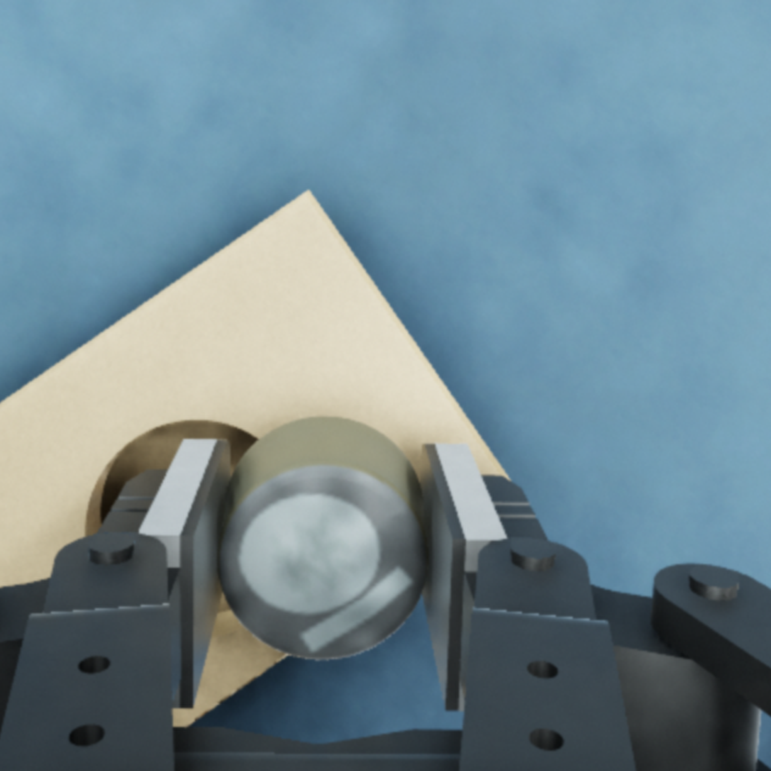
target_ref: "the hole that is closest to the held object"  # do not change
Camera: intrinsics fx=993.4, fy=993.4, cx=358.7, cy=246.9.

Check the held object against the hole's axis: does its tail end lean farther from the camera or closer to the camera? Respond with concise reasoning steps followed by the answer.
Leading end at (324,510)
10 mm back along its center line: (323,539)
If it were straight, that would be at (324,528)
The difference has a component of 10.9 px farther from the camera
At about 6.94 px/mm, that's 10.9 / 6.94 = 1.6 mm
Its tail end leans asin(1.6 / 10) = 9° that way, so its leading end points closer to the camera
Answer: Farther

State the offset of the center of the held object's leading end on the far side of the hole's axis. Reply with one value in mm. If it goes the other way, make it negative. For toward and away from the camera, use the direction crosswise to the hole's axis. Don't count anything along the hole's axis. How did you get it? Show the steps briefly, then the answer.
Leading end at (324,510), hole at (195,529)
Gap along the axis ≈ 5.0 mm
Pushed straight in, it lands at (324,502)
Its miss has a component of 53.6 px closer to the camera
Scale that way ≈ 6.3 px/mm
Offset = 53.6 / 6.3 = 8.5 mm
Answer: -8.5

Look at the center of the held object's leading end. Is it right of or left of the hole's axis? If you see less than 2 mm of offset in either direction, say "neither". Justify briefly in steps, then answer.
Leading end at (324,510), hole at (195,529)
Gap along the axis ≈ 5.0 mm
Pushed straight in, it lands at (324,502)
Its miss has a component of 119.3 px right
Scale that way ≈ 6.28 px/mm
Offset = 119.3 / 6.28 = 19.0 mm
Answer: Right
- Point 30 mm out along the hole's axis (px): (166,594)
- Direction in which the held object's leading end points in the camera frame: [-0.03, -0.16, 0.99]
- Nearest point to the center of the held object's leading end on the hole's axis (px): (191,538)
